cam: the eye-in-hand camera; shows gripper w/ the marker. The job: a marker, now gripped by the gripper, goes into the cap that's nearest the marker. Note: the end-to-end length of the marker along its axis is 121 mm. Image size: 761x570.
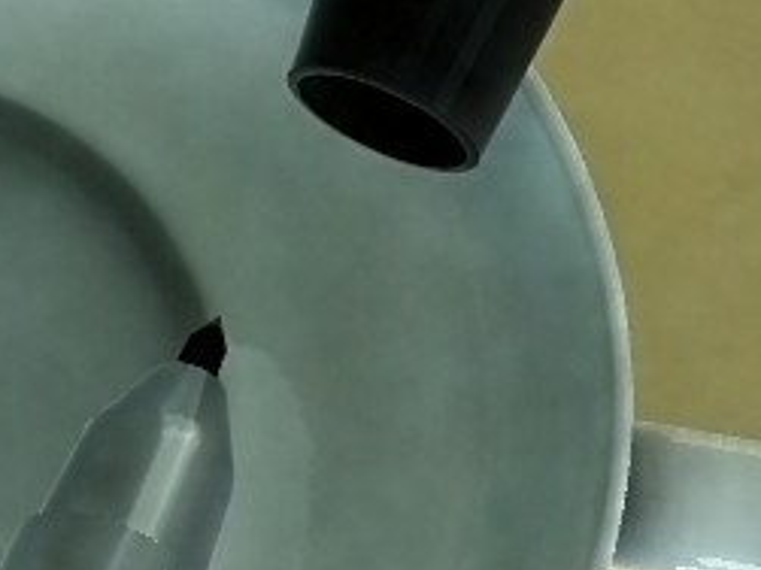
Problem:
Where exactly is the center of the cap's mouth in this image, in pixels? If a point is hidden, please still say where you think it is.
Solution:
[382, 121]

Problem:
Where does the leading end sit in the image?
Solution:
[220, 315]

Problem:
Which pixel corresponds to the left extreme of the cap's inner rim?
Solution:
[299, 80]

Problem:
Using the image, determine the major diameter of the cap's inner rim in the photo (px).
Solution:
182

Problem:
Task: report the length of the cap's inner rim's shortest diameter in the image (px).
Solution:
58

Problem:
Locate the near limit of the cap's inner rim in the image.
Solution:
[397, 94]

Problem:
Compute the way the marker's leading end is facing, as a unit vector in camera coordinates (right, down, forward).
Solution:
[0.35, -0.82, 0.46]

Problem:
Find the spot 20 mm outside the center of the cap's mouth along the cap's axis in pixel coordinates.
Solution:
[267, 351]

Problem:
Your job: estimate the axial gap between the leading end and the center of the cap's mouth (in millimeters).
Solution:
18.4

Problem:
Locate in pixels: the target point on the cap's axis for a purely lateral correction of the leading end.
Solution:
[277, 332]

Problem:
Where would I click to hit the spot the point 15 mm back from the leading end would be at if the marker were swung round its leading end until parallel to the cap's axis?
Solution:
[134, 487]

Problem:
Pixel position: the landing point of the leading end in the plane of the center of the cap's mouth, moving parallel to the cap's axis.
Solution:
[323, 108]

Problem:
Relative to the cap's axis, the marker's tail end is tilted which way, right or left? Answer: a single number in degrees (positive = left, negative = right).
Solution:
-3

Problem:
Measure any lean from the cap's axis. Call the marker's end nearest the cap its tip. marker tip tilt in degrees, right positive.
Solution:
-3

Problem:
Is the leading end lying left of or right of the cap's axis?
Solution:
left

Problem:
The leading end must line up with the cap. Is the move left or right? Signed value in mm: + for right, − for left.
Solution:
4.5

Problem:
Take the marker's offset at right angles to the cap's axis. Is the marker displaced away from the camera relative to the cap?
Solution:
Yes

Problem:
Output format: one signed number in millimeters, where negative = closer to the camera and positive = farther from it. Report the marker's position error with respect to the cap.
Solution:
3.5

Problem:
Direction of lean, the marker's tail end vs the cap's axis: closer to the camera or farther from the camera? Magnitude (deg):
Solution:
22° closer
